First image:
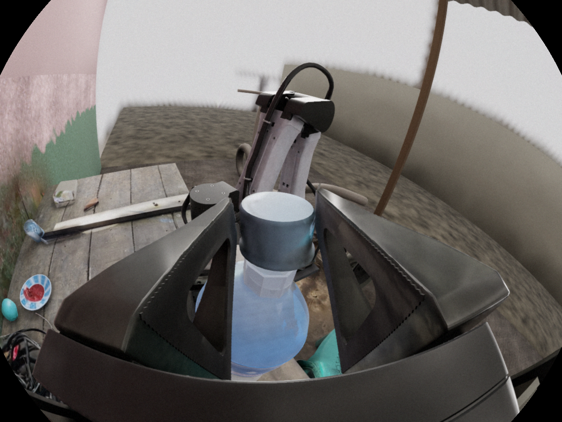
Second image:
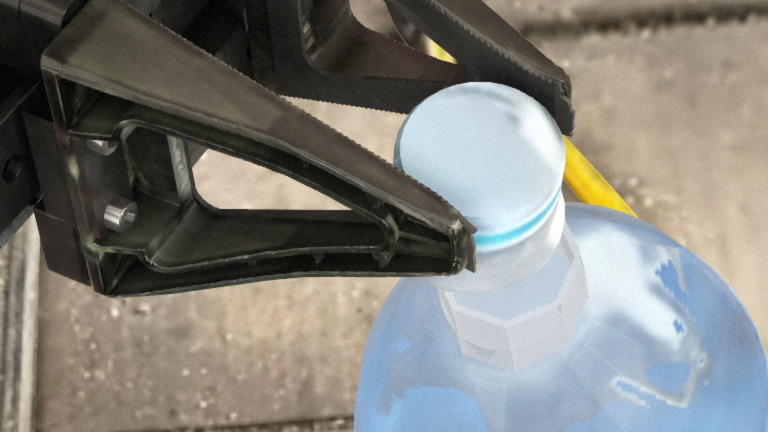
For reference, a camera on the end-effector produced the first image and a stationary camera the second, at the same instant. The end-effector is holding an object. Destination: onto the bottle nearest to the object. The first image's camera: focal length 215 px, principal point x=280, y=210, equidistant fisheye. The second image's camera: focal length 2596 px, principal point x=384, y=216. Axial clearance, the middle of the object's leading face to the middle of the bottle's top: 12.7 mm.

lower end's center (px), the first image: x=276, y=246
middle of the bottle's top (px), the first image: x=272, y=256
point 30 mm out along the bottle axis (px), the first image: x=284, y=207
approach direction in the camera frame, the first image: [-0.20, 0.82, 0.53]
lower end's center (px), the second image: x=472, y=214
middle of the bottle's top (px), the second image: x=505, y=260
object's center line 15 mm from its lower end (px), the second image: x=478, y=173
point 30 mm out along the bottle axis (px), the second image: x=492, y=185
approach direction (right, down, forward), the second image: [0.12, 0.46, 0.88]
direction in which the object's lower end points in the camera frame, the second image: [-0.04, 0.49, 0.87]
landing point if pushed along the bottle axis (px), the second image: x=478, y=245
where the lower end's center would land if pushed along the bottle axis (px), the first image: x=272, y=265
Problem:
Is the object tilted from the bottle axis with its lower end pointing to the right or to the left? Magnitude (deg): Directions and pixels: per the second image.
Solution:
9° left
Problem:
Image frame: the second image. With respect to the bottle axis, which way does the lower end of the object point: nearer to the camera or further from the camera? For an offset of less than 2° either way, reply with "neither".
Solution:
neither
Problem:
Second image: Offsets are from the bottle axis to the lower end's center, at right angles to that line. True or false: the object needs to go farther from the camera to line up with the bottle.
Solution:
False
